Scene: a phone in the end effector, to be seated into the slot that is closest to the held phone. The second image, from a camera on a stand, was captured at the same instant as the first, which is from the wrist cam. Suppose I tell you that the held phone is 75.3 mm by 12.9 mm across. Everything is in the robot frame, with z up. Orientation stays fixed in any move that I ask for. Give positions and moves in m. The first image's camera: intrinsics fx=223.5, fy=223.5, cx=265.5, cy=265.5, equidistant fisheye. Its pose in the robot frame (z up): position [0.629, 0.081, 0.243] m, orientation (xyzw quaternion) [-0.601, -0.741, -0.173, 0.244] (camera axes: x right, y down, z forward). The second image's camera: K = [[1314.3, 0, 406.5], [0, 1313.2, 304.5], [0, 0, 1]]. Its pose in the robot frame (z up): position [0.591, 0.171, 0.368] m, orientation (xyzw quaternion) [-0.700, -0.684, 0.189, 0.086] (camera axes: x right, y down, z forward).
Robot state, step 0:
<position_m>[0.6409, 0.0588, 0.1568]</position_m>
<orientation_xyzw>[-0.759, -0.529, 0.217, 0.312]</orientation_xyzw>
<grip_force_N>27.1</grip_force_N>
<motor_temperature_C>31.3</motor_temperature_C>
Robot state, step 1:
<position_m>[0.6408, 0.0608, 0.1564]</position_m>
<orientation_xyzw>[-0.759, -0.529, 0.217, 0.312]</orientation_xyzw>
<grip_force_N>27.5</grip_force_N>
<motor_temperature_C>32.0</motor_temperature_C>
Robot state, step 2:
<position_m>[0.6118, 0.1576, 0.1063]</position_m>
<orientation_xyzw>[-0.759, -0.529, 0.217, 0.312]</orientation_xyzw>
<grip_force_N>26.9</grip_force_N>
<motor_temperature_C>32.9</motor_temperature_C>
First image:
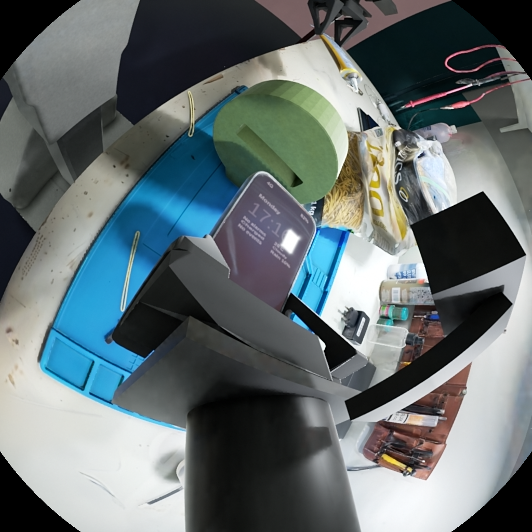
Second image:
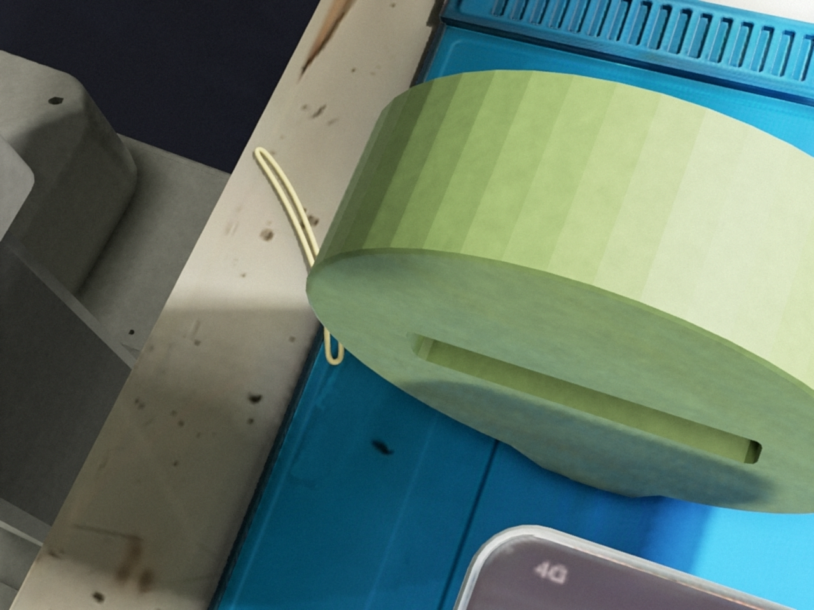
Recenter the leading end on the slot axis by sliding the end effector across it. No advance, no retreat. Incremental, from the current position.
[-0.0111, -0.0288, -0.0146]
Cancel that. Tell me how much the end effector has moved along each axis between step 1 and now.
[-0.0290, 0.0968, -0.0501]
